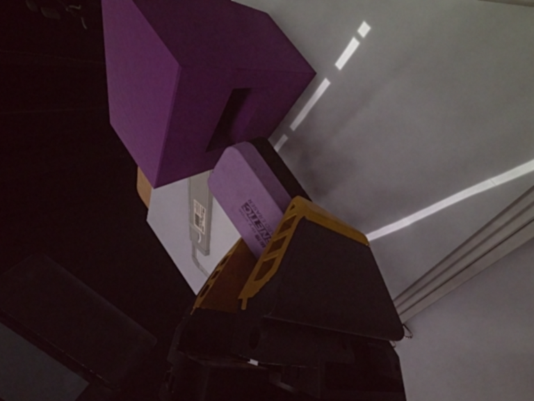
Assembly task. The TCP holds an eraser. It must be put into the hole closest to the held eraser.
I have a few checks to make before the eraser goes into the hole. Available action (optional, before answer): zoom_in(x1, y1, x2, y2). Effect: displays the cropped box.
zoom_in(110, 70, 350, 310)
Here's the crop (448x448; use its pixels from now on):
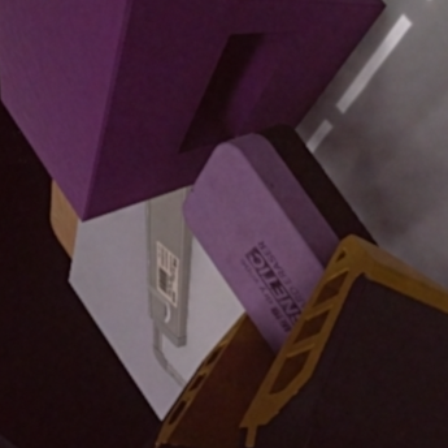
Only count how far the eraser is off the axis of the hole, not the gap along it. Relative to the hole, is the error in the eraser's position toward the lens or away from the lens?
Away from the lens
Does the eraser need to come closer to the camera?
Yes.
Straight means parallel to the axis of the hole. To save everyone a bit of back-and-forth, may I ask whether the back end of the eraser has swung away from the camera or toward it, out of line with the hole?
Away
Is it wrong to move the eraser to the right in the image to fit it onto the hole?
No
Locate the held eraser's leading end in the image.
(225,163)
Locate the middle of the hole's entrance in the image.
(233,97)
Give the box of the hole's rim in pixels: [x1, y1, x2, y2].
[176, 31, 298, 154]
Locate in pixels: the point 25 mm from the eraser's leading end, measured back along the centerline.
(264,219)
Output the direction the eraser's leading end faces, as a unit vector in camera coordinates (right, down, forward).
[-0.58, -0.81, 0.06]
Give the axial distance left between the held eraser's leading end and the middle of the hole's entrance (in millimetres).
12.5
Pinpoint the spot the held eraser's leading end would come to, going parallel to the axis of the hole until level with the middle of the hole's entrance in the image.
(206,136)
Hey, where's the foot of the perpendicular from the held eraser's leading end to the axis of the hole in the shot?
(254,125)
